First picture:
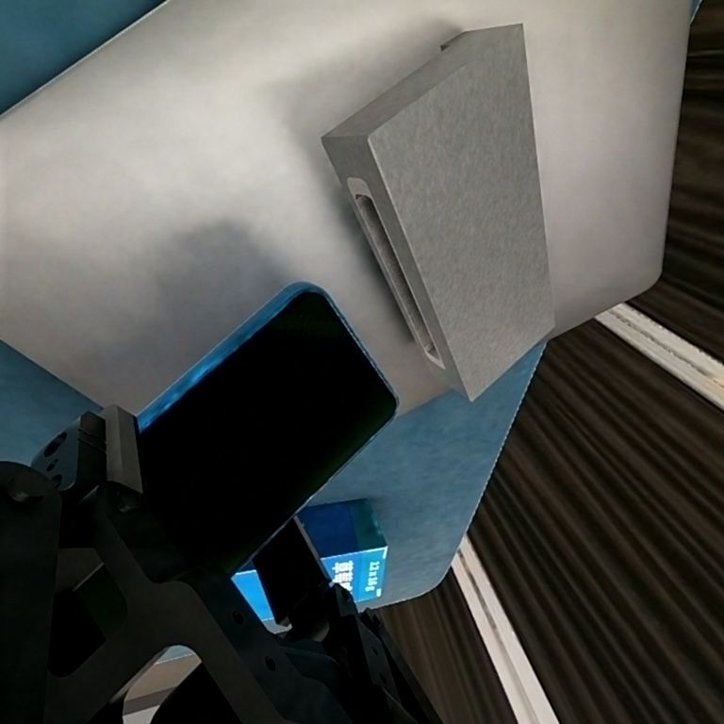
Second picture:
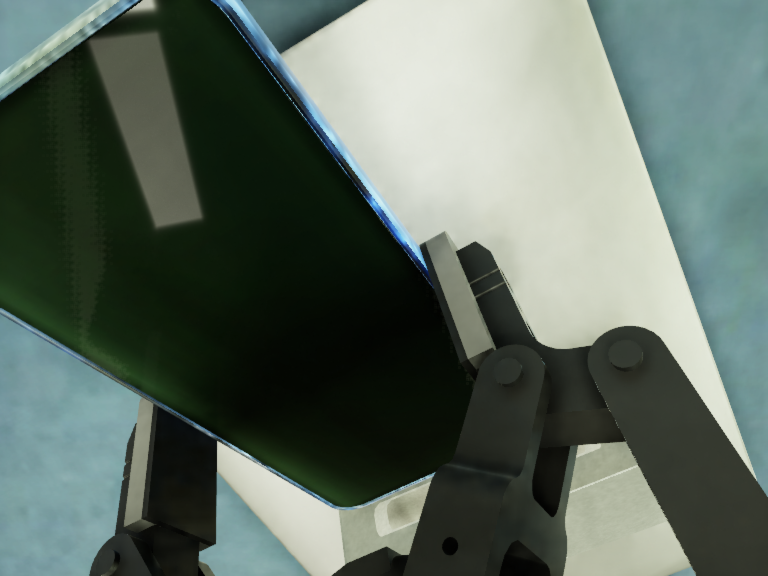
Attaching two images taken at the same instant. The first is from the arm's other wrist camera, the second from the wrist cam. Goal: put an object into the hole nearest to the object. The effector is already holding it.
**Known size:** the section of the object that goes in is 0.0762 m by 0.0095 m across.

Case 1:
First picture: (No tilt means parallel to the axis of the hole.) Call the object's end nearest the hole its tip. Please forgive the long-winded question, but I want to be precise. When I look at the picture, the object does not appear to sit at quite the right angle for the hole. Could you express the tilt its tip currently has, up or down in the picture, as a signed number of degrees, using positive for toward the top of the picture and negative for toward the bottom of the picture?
+3°
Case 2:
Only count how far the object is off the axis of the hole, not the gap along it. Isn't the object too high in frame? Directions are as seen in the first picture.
No
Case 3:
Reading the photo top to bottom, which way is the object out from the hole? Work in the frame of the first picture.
Toward the bottom
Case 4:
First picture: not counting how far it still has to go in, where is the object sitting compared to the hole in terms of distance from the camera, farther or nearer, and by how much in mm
farther, 3 mm
